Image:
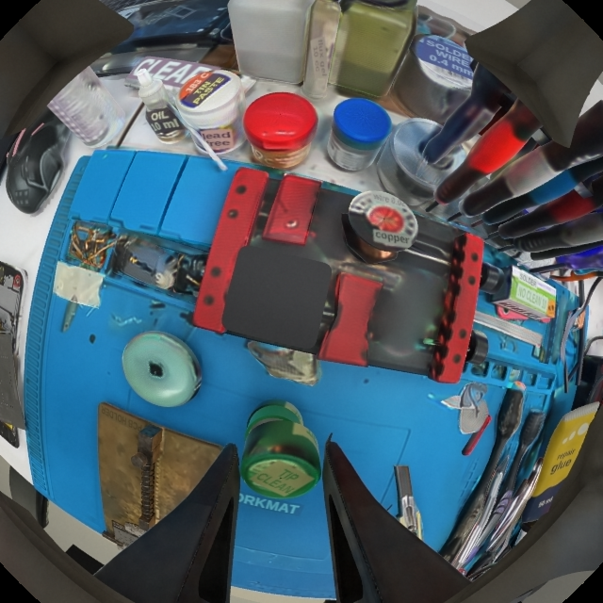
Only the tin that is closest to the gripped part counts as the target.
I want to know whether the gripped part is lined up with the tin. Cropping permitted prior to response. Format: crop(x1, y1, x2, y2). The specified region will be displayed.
crop(210, 360, 360, 510)
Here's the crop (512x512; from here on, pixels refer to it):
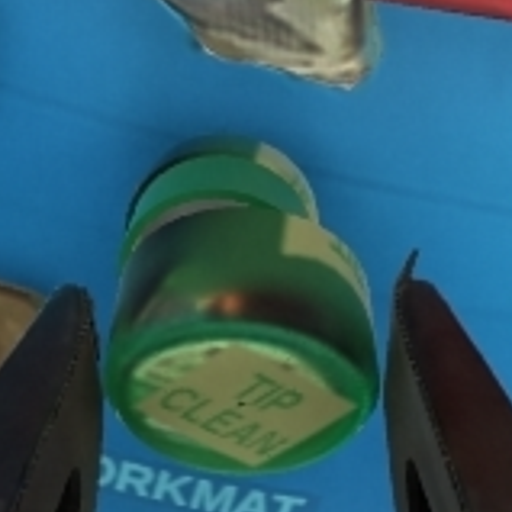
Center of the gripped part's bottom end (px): (243, 301)
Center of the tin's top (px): (217, 279)
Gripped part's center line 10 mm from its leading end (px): (242, 359)
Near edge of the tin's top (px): (224, 188)
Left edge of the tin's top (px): (116, 268)
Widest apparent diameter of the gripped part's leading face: 249 px
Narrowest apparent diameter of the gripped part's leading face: 174 px
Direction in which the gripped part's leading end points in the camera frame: [-0.04, -0.21, 0.98]
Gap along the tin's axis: 10 mm
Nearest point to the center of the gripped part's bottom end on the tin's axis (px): (213, 314)
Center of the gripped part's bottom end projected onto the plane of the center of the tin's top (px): (245, 267)
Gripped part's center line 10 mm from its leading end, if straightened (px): (241, 341)

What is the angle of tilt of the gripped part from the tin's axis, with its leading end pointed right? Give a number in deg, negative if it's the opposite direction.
-1.5

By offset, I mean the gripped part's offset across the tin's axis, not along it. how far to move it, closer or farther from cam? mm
farther, 2 mm

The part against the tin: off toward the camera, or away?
toward the camera

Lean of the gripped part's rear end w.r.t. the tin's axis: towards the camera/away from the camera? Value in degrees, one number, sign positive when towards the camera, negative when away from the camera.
-15.6

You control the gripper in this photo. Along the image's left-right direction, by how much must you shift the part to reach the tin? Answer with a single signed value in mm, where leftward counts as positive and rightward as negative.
+4 mm
